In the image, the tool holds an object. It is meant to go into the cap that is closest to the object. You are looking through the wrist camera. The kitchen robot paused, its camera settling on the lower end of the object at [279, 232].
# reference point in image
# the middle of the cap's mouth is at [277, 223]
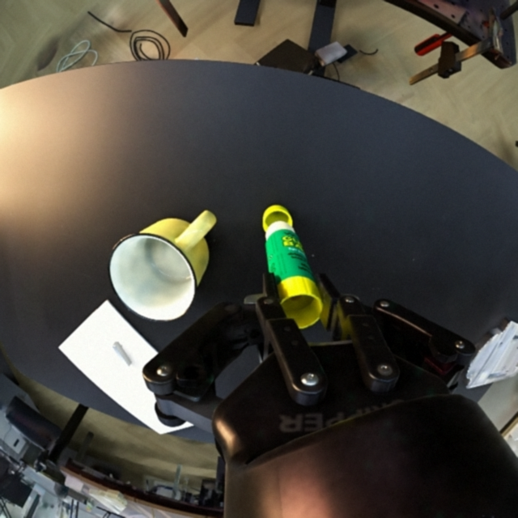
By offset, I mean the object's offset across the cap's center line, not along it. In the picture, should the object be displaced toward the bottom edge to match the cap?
No

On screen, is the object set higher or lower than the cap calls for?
lower

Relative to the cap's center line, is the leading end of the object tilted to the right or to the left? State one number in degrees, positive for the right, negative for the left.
-4

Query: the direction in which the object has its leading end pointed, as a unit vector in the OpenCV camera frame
[-0.04, -0.51, 0.86]

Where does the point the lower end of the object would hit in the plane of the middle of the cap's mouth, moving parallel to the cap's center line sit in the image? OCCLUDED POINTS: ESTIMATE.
[278, 226]

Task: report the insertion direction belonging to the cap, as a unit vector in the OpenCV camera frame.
[0.03, -0.36, 0.93]

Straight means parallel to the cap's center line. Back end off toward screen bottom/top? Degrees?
Toward screen bottom, 10°

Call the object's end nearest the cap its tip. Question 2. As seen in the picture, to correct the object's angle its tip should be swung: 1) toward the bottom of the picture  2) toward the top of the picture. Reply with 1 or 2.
1

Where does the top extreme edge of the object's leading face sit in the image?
[280, 220]
